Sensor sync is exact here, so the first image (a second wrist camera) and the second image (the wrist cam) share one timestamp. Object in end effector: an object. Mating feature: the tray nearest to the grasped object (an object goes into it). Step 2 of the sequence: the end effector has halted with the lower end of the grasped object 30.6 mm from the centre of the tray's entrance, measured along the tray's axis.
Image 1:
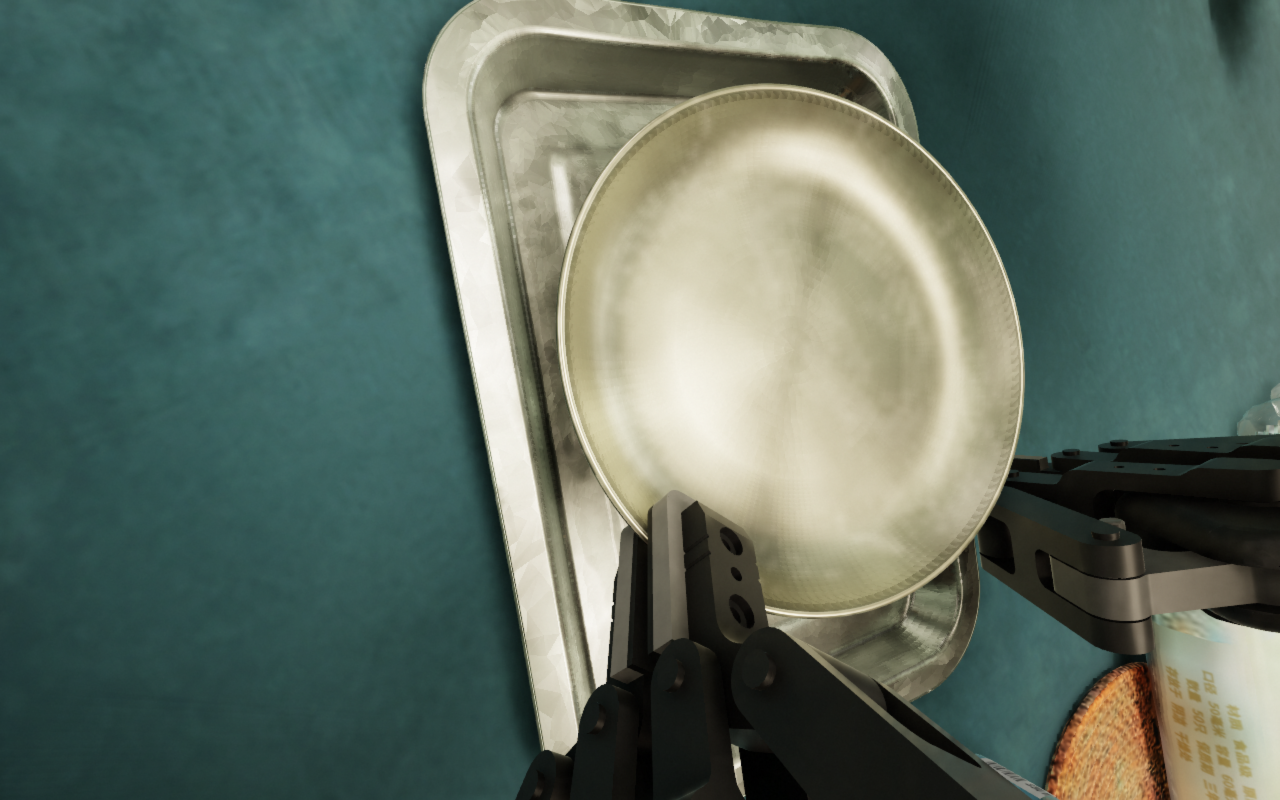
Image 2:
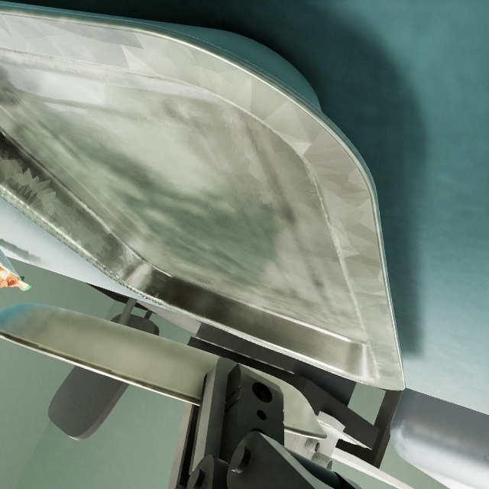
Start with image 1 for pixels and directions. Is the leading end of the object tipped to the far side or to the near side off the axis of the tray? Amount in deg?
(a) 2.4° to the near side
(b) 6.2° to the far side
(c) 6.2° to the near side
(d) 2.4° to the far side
b
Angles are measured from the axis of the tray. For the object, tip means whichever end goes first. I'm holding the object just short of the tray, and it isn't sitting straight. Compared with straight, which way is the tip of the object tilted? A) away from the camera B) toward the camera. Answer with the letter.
A
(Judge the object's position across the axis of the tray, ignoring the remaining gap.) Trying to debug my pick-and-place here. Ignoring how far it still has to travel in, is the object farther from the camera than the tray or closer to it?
Closer
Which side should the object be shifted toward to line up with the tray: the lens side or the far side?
the far side
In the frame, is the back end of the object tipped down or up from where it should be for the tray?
up
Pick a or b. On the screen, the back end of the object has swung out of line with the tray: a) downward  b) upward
b
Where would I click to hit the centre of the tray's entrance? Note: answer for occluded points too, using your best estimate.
(760, 394)
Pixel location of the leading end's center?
(792, 350)
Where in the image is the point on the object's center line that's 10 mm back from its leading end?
(813, 343)
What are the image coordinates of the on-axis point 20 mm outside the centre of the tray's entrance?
(800, 392)
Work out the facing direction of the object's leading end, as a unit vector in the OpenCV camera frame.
[-0.30, 0.11, 0.95]
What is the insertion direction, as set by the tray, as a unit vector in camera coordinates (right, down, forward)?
[-0.41, 0.02, 0.91]
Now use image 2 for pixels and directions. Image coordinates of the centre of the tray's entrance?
(169, 254)
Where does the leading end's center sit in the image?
(166, 342)
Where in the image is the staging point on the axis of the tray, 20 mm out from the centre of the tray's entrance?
(145, 299)
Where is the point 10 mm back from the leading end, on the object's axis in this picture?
(157, 366)
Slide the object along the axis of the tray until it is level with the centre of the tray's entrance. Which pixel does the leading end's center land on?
(200, 273)
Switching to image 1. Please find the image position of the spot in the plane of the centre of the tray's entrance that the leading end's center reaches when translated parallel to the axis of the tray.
(731, 360)
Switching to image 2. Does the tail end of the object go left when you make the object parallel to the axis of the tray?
Yes
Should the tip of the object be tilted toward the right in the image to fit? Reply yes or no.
yes
